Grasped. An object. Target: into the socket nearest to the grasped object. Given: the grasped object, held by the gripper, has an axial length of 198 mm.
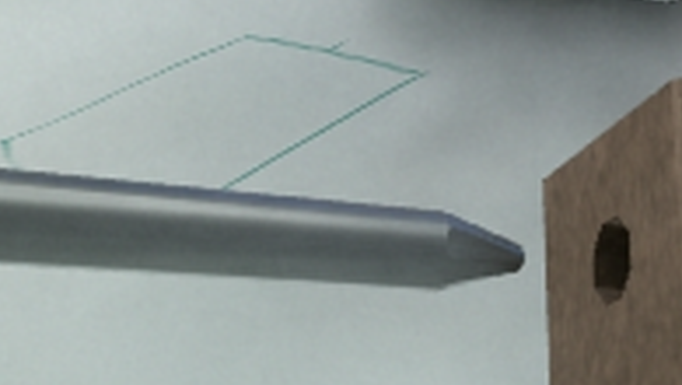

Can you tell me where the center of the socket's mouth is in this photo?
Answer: (611, 260)

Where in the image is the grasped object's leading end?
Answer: (522, 258)

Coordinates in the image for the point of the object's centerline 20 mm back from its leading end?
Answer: (261, 237)

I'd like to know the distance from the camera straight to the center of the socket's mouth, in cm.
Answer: 10.2 cm

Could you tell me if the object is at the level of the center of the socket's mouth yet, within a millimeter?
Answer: no

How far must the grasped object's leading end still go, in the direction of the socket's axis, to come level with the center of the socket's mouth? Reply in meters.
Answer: 0.006 m

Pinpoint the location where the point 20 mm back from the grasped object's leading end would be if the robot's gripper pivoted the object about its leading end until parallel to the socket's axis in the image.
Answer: (261, 241)

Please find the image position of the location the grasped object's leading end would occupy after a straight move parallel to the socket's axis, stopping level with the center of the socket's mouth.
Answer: (594, 263)

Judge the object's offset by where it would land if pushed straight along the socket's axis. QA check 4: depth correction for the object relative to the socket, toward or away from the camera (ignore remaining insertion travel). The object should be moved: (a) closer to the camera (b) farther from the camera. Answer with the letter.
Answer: a

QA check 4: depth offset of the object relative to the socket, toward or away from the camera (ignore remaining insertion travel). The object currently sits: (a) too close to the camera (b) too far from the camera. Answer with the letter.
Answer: b

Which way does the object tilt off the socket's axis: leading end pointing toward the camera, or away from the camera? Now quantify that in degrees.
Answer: toward, 1°

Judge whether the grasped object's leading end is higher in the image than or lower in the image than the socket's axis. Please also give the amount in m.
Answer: 0.000 m

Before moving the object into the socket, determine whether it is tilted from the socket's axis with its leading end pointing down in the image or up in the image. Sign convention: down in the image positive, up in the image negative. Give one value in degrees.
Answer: +1
